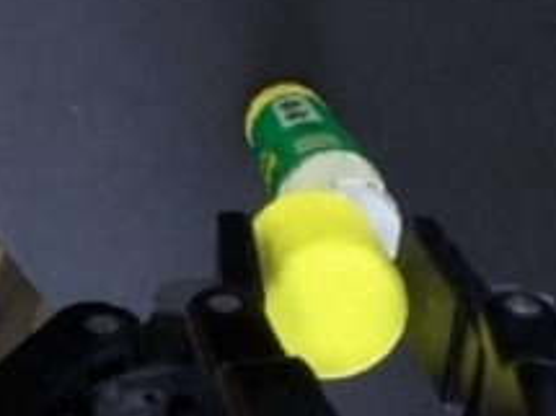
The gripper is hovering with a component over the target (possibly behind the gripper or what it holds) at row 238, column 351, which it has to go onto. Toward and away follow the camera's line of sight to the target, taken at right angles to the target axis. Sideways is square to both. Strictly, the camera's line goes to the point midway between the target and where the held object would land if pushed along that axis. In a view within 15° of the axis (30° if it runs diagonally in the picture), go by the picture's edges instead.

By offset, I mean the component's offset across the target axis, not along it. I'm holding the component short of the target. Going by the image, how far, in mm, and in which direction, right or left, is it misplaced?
10 mm, left
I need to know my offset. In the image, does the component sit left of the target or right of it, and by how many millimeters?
Left of it, 10 mm
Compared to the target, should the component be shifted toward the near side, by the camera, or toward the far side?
Toward the far side, 6 mm.
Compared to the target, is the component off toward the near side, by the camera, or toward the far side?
Toward the near side, 6 mm.
